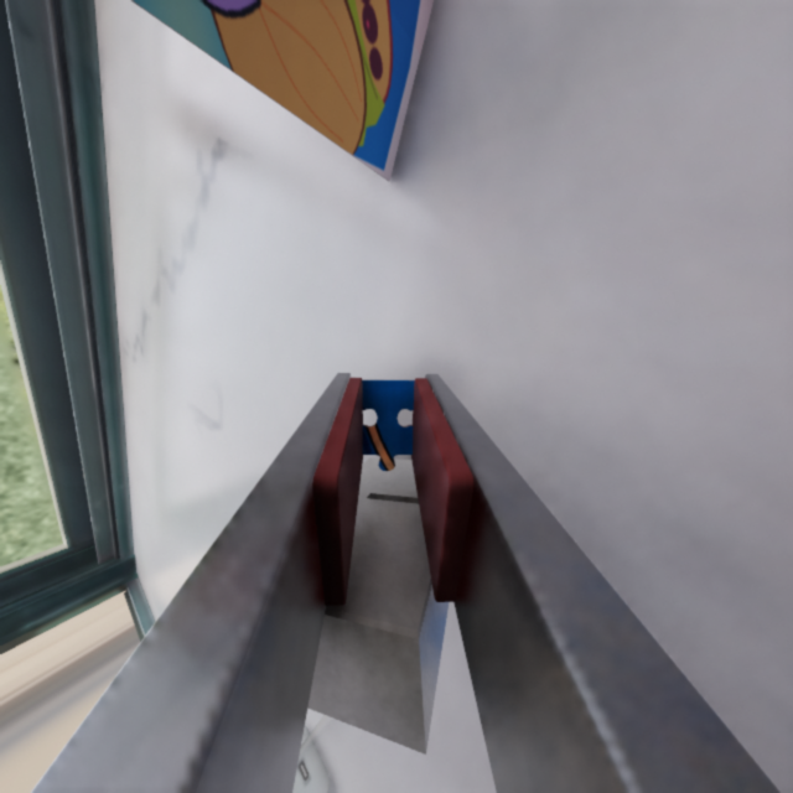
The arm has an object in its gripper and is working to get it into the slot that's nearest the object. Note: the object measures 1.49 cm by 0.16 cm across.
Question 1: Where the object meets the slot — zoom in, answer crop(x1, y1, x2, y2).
crop(270, 340, 480, 550)
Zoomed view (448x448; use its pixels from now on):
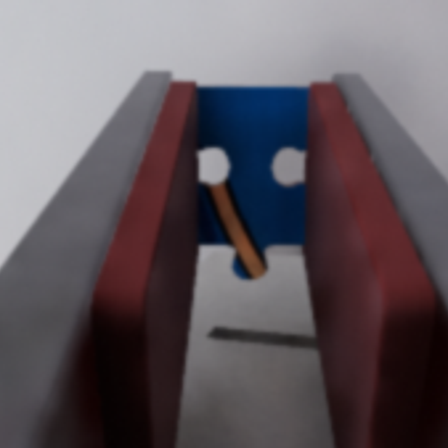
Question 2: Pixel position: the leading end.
(249, 277)
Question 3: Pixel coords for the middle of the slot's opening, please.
(269, 338)
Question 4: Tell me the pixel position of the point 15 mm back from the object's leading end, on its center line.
(250, 163)
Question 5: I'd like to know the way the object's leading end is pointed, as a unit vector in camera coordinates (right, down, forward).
[-0.01, 0.99, 0.12]
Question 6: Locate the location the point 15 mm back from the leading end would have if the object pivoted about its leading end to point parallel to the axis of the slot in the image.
(241, 164)
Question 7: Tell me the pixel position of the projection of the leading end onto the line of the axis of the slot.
(265, 283)
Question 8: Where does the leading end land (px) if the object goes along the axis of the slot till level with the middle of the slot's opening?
(253, 330)
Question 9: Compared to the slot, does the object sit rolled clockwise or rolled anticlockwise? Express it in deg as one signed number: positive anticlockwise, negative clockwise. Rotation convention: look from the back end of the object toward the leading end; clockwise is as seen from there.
21
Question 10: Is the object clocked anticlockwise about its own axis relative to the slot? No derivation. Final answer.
Yes
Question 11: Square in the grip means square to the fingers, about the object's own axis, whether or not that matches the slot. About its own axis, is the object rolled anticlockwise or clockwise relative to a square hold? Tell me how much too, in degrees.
0 degrees
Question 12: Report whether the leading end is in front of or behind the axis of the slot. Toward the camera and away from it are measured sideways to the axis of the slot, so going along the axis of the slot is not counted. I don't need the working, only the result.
Behind
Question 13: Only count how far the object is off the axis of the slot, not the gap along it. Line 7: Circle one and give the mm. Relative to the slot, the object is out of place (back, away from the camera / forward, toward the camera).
Back, away from the camera, 2.4 mm
